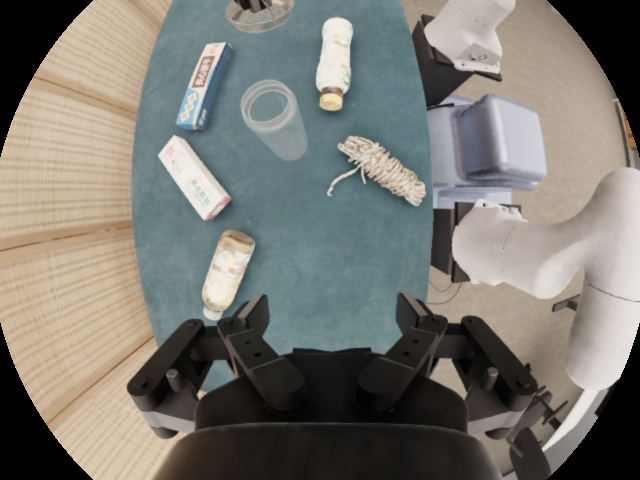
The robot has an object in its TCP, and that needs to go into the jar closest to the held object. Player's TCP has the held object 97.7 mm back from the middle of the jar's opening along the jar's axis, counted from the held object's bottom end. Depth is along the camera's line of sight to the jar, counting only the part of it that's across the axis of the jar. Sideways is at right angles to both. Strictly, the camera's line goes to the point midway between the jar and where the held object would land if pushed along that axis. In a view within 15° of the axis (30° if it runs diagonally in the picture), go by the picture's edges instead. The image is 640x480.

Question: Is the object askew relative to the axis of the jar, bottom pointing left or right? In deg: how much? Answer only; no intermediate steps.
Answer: left, 5 deg
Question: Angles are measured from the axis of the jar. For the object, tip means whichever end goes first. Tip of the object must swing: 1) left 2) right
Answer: 2
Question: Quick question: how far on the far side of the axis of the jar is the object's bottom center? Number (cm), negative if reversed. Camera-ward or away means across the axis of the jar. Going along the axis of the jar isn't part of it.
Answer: 2.30
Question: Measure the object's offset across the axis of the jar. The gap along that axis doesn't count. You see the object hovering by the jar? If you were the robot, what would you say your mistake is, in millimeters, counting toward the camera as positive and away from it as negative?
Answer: -23.0 mm
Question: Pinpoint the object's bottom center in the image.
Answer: (262, 17)
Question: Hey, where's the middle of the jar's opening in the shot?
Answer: (264, 100)
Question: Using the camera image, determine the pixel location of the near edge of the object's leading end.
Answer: (270, 31)
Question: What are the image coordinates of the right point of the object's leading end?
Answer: (288, 9)
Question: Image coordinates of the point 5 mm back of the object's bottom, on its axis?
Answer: (261, 13)
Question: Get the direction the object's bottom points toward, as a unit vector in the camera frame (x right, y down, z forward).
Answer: [-0.06, -0.11, 0.99]
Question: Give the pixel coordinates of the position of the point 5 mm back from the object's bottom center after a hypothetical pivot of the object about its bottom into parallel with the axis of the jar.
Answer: (260, 13)
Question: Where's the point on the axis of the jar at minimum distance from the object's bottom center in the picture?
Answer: (233, 49)
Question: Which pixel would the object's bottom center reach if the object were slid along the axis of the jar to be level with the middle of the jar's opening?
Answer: (282, 75)
